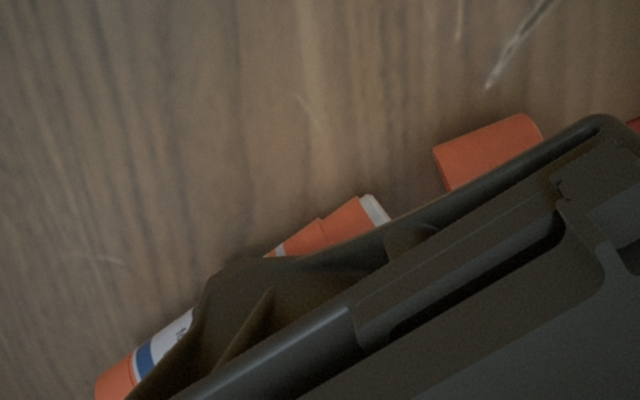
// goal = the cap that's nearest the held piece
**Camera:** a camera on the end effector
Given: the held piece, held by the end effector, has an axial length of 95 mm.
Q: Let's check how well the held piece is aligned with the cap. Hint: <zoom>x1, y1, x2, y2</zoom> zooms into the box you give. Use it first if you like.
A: <zoom>310, 100, 500, 290</zoom>
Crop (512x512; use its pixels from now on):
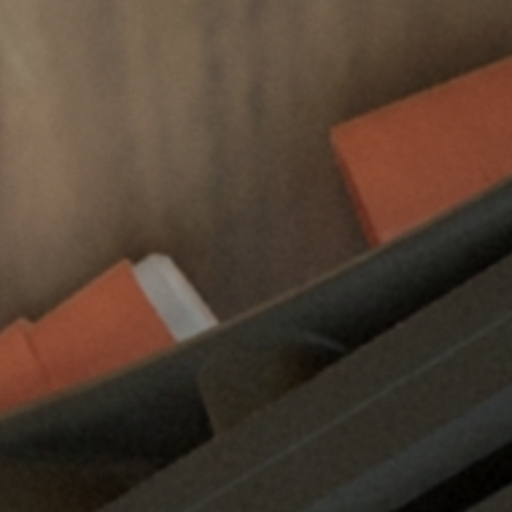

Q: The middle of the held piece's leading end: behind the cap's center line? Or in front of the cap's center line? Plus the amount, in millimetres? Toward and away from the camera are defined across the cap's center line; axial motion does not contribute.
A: Unclear from this view: somewhere between 9 mm in front and 18 mm behind. I'd look again from closer, or from another side.

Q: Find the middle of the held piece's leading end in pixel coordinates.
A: [219, 330]

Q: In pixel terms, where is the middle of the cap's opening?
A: [376, 247]

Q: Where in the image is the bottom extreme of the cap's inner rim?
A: [420, 357]

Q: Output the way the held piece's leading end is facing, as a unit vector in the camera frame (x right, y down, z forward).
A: [0.81, -0.58, -0.11]

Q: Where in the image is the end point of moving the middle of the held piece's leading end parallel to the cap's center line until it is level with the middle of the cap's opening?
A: [384, 266]
